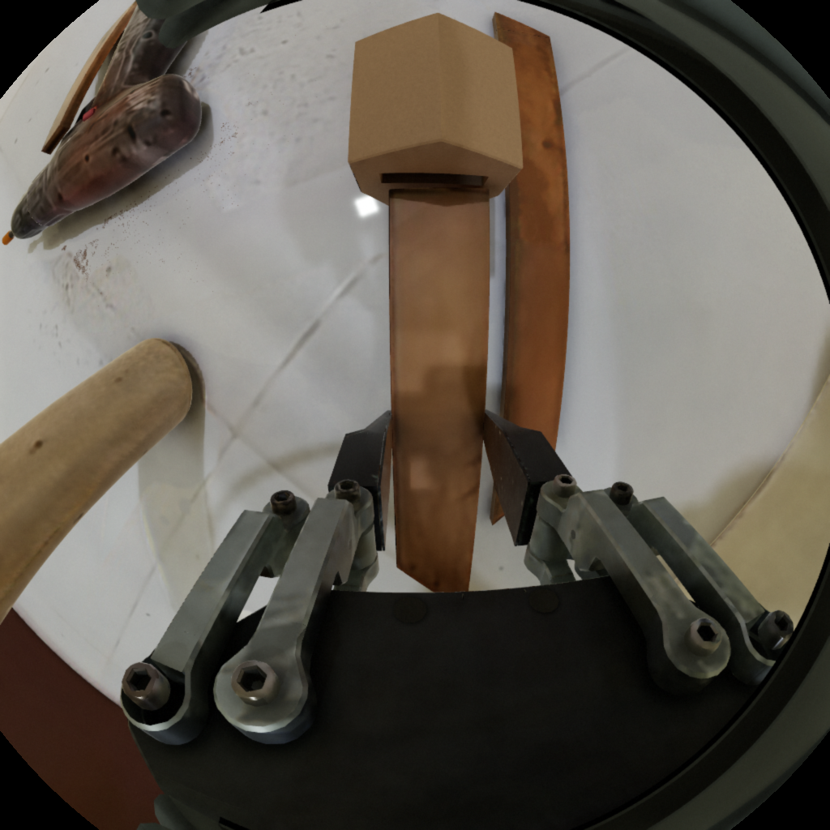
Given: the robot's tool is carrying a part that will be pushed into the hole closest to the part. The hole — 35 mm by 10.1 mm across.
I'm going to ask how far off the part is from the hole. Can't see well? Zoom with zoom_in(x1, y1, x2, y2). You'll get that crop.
zoom_in(230, 70, 730, 570)
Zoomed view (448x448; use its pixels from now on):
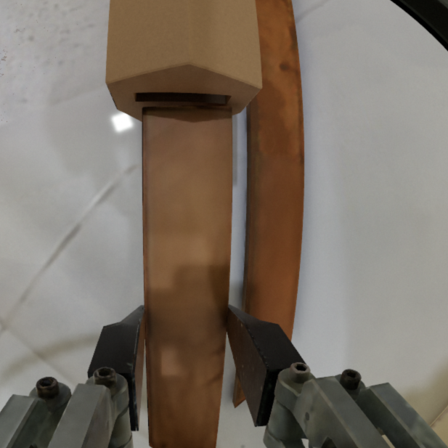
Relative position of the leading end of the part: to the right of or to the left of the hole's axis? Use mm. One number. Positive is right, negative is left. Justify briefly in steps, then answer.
Leading end at (186, 107), hole at (182, 97)
Gap along the axis ≈ 1.9 mm
Pushed straight in, it lands at (186, 102)
Its miss has a component of 4.5 px right
Scale that way ≈ 2.66 px/mm
Offset = 4.5 / 2.66 = 1.7 mm
=> 1.7
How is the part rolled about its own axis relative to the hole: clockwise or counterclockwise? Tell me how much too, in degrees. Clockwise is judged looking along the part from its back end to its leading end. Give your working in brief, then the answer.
Across its leading end, its midline runs from (142, 107) to (229, 109)
Matched to the hole, that would run from (142, 107) to (229, 109)
So it's rolled about 0°
=> 0°
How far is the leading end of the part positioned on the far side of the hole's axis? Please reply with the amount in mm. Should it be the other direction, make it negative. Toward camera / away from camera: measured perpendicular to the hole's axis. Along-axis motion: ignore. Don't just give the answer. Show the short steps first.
Leading end at (186, 107), hole at (182, 97)
Gap along the axis ≈ 1.9 mm
Pushed straight in, it lands at (186, 102)
Its miss has a component of 5.5 px to the far side
Scale that way ≈ 0.85 px/mm
Offset = 5.5 / 0.85 = 6.5 mm
=> 6.5
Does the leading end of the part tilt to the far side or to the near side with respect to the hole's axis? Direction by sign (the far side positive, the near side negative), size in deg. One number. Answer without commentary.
-1
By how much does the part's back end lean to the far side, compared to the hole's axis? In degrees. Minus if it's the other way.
1
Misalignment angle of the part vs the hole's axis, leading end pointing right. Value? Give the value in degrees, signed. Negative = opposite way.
0
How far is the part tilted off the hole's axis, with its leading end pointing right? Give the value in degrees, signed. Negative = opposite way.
0
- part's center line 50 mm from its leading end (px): (187, 231)
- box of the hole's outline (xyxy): [133, 92, 231, 104]
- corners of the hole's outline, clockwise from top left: (133, 92), (231, 95), (226, 104), (135, 101)
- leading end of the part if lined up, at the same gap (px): (182, 101)
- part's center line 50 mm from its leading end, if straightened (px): (186, 231)
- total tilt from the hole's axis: 1°
